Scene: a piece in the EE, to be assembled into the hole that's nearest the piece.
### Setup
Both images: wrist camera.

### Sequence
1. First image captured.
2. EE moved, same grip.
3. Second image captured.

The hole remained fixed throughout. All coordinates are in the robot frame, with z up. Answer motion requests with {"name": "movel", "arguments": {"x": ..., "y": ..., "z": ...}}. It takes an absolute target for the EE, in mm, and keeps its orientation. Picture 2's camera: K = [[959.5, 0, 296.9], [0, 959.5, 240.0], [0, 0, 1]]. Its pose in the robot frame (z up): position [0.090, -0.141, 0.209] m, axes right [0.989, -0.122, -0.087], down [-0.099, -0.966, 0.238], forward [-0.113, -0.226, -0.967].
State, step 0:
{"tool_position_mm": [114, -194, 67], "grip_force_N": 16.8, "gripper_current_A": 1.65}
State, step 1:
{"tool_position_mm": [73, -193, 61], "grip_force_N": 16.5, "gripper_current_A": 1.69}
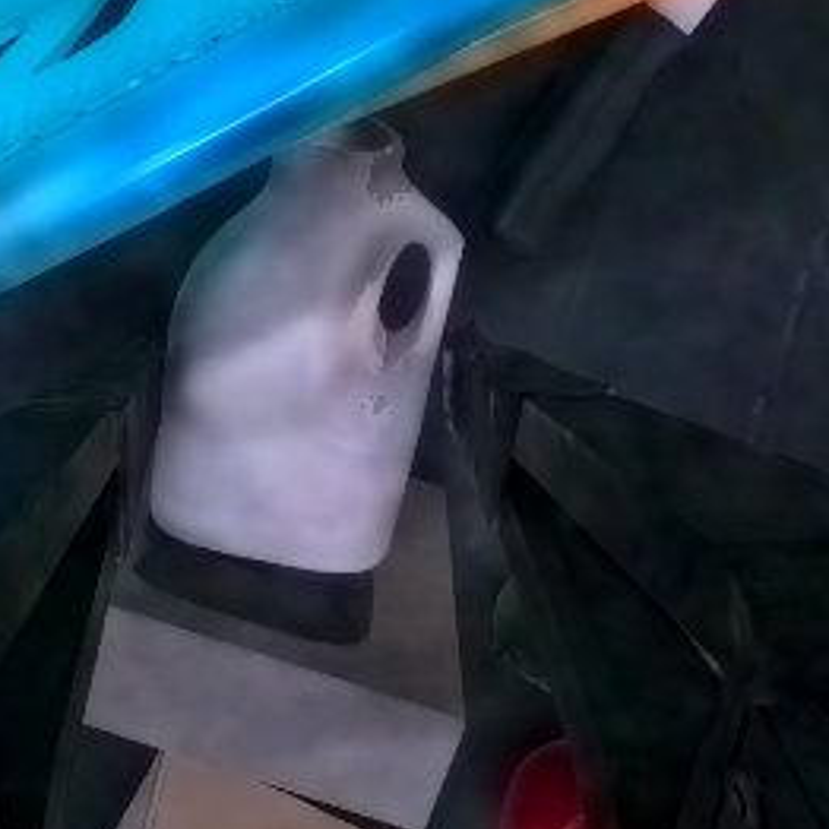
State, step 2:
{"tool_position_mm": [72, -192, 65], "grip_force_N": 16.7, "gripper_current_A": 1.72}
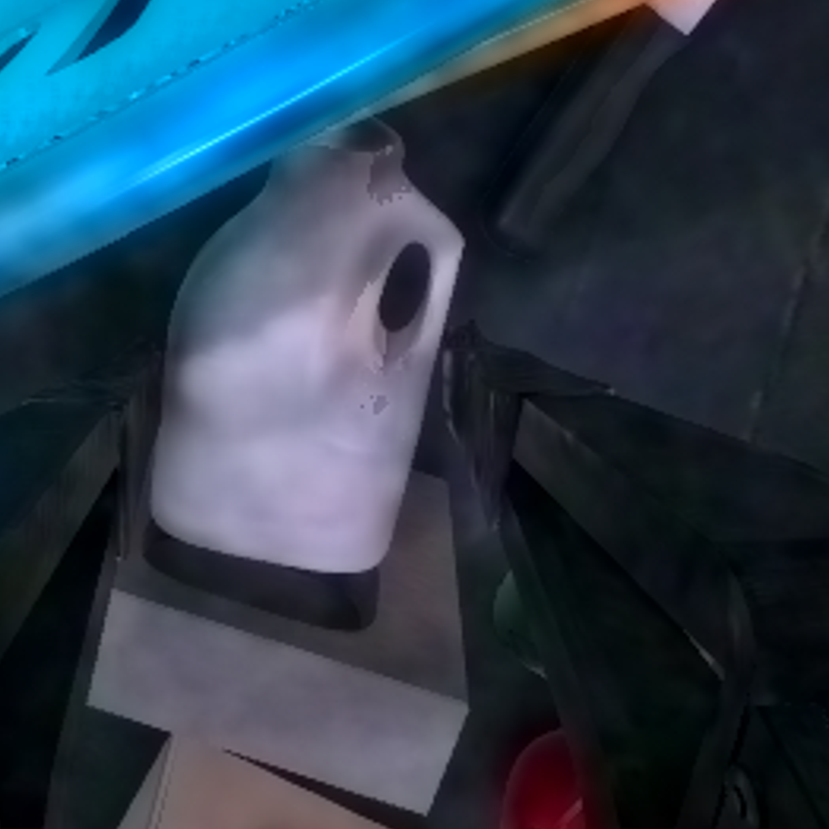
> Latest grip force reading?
16.7 N

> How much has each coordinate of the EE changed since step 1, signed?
[-1, 1, 4]

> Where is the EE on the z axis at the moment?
65

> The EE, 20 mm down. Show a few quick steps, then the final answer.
Now at [72, -192, 65]
Move by [0, 0, -20]
x: 72 + 0 = 72
y: -192 + 0 = -192
z: 65 - 20 = 45
Answer: {"name": "movel", "arguments": {"x": 72, "y": -192, "z": 45}}
